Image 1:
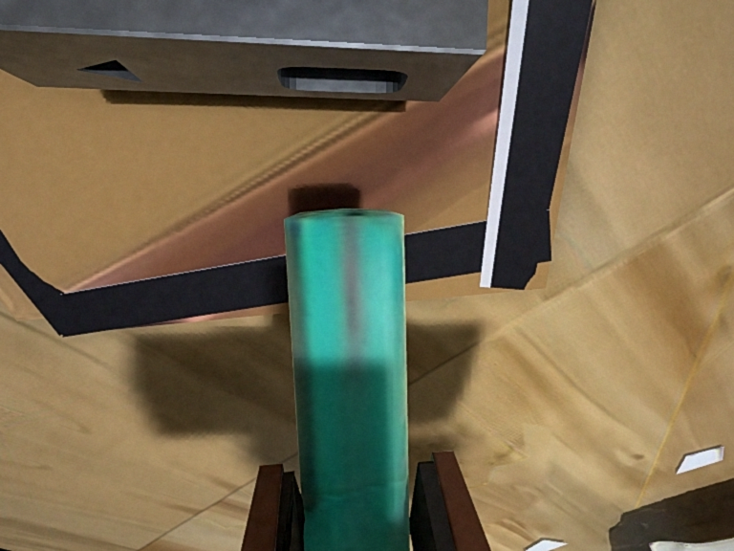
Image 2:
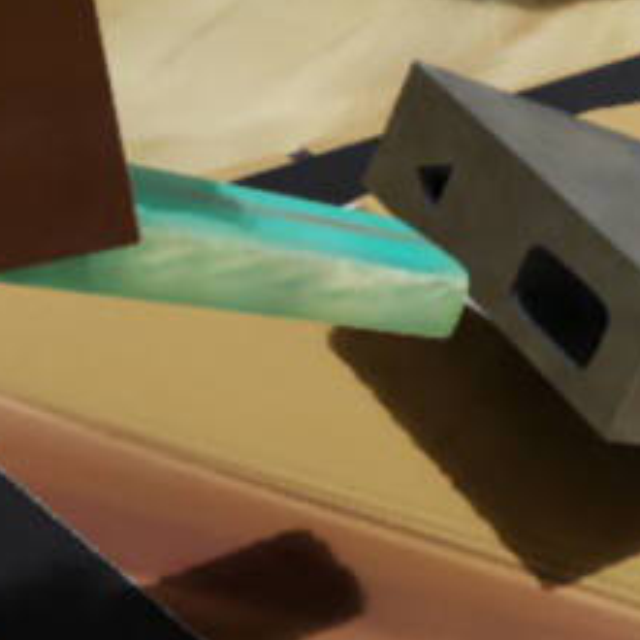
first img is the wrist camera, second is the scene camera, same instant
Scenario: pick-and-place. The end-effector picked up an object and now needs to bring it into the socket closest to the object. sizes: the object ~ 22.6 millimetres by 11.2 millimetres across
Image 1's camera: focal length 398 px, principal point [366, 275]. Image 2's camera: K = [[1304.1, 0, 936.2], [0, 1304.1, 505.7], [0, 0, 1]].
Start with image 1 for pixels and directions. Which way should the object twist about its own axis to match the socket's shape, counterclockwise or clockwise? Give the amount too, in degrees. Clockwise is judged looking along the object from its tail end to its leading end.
Clockwise, 6°

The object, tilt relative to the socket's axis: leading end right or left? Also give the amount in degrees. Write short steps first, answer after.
Leading end at [344, 208]
50 mm back along its center line: [354, 449]
If it were straight, that would be at [345, 452]
The difference has a component of 8.5 px right
At about 4.78 px/mm, that's 8.5 / 4.78 = 1.8 mm
Its tail end leans asin(1.8 / 50) = 2° that way, so its leading end points left
=> Left, 2°

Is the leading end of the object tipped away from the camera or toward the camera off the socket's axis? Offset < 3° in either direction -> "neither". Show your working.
If it were straight, the object would be seen about 88° from end-on
It's seen about 89° from end-on
Its tail end leans 89 - 88 = 1° away from the camera, so its leading end points toward the camera
=> neither

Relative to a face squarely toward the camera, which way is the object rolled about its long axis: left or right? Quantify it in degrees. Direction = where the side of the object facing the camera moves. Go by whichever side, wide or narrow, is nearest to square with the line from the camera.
Left, 3°
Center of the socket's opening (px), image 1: [342, 81]
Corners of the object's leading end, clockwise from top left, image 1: [282, 209], [402, 205], [398, 207], [293, 210]
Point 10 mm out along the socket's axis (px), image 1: [342, 136]
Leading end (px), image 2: [426, 278]
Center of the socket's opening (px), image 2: [557, 306]
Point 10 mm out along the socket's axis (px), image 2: [504, 295]
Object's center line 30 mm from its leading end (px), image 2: [209, 242]
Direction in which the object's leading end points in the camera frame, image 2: [0.54, 0.00, 0.84]
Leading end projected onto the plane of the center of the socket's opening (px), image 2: [559, 305]
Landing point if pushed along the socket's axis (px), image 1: [344, 80]

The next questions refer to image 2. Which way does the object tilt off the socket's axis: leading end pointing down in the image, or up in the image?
Up
